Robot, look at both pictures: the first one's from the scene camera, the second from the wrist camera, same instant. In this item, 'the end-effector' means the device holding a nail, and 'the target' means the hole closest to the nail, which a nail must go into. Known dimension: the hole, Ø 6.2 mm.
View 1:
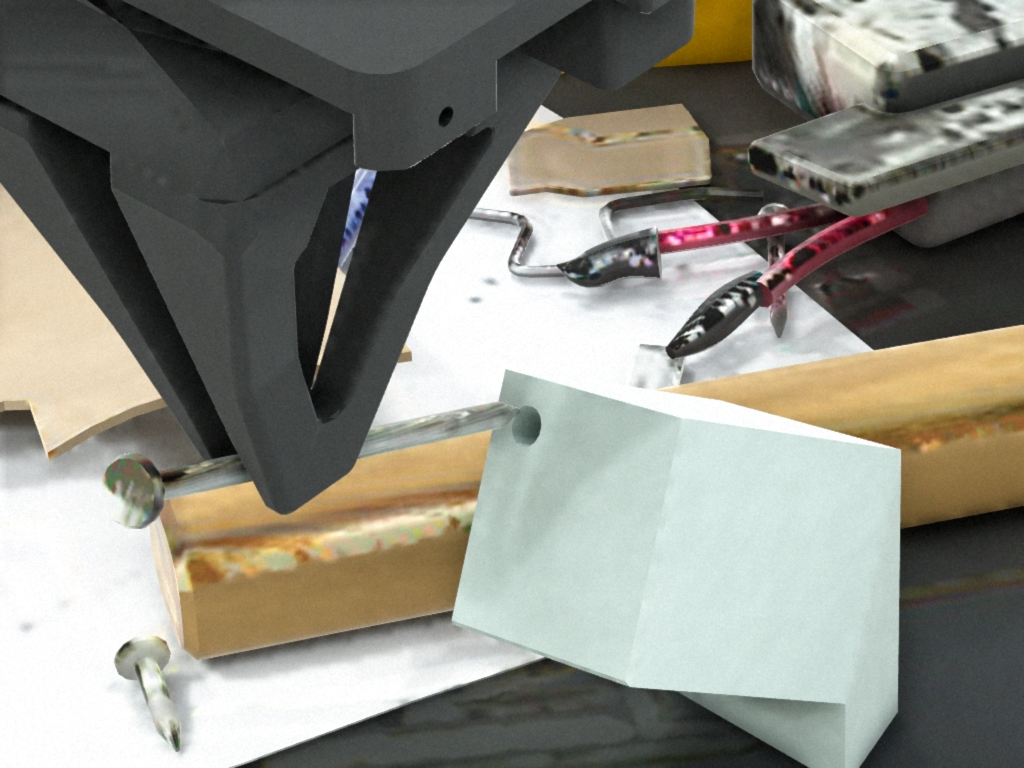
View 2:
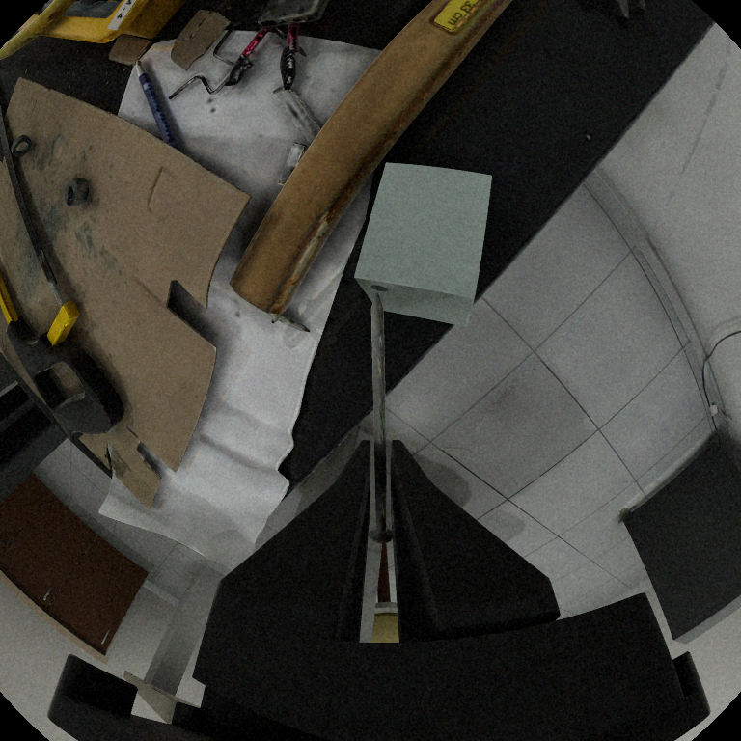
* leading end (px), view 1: (517, 410)
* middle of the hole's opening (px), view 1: (526, 426)
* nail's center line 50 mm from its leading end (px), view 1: (307, 454)
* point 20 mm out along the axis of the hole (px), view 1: (427, 412)
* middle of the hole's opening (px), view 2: (379, 288)
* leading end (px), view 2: (376, 293)
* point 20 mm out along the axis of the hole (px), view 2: (365, 346)
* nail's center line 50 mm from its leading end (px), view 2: (380, 443)
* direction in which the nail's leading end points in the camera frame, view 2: [-0.02, -1.00, -0.08]
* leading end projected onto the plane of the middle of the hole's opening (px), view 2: (378, 286)
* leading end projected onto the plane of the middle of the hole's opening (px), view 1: (529, 412)
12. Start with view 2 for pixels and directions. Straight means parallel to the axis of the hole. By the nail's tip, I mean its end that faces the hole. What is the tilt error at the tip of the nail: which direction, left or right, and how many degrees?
Left, 15°
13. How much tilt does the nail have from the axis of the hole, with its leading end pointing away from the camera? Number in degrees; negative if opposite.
-7
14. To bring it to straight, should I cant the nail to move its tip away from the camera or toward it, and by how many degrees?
Tip away from the camera, 7°
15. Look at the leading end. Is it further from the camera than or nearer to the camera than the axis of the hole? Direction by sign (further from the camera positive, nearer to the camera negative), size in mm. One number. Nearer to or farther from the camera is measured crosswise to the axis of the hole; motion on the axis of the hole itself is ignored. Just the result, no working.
-2.0
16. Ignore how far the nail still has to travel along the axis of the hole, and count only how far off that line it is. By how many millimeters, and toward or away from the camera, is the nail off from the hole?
2.0 mm toward the camera.
